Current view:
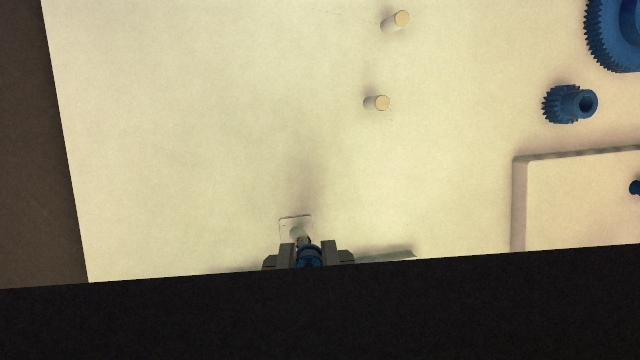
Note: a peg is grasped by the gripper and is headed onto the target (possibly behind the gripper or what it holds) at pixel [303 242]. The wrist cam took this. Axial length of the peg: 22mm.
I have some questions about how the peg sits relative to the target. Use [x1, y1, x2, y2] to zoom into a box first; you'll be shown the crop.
[270, 200, 370, 300]
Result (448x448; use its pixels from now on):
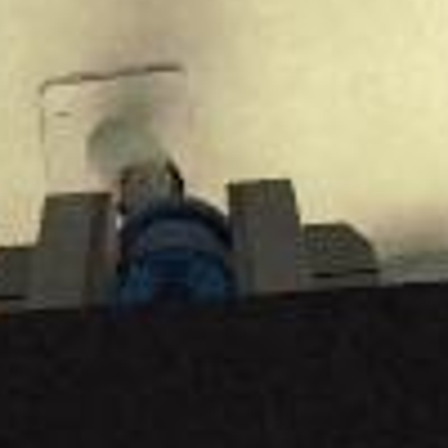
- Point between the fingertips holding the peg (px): (175, 303)
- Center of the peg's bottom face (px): (176, 254)

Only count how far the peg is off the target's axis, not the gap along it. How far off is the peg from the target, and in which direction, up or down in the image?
6 mm down

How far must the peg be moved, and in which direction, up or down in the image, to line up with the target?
6 mm up
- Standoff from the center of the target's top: 3 mm
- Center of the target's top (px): (149, 191)
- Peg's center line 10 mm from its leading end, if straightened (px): (198, 288)
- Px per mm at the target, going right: 9.1

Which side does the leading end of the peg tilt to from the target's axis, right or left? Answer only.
Right

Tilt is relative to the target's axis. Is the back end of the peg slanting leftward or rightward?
It slants leftward.
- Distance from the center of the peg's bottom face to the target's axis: 7 mm
